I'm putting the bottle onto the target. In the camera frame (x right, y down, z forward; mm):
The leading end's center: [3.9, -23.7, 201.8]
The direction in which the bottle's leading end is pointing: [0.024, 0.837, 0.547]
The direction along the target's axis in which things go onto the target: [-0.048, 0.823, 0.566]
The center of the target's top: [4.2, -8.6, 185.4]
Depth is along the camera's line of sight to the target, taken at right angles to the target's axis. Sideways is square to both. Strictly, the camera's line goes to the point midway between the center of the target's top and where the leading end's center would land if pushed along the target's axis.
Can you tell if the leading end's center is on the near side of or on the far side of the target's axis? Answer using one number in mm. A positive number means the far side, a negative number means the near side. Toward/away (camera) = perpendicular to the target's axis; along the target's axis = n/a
22

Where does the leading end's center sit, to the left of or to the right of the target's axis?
Left

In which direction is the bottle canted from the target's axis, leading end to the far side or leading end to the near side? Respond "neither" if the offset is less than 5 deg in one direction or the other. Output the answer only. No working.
neither

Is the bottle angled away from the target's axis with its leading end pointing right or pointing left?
Right
